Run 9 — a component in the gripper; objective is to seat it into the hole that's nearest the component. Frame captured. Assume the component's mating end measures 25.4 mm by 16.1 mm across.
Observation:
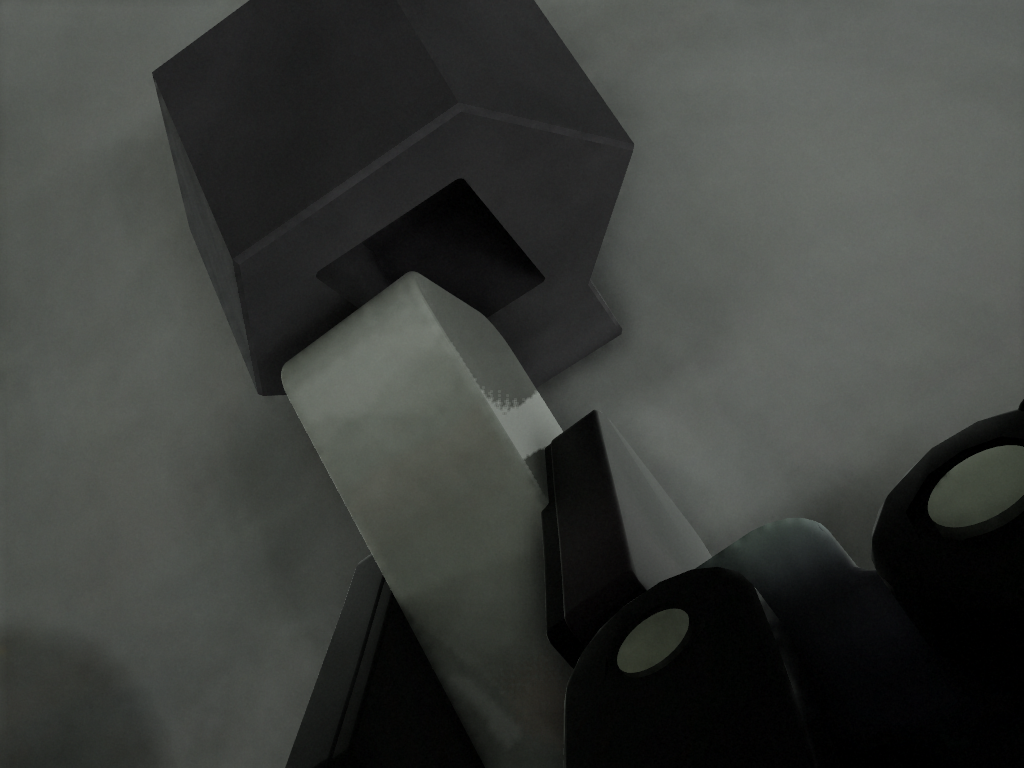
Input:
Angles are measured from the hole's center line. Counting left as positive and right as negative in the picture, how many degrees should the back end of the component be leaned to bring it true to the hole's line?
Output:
3°

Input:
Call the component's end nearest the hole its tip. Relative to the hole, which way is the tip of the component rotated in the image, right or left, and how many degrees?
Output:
Left, 3 degrees

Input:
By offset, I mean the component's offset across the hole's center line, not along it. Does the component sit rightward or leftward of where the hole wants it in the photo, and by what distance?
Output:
Leftward, 7.7 mm

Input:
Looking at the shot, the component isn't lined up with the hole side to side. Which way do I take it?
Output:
Right

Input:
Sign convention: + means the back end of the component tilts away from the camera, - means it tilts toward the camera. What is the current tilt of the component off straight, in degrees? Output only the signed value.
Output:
+5

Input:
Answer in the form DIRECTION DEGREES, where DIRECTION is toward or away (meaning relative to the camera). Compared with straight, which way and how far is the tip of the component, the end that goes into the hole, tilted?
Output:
toward 5

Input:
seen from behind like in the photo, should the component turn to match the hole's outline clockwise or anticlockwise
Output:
clockwise
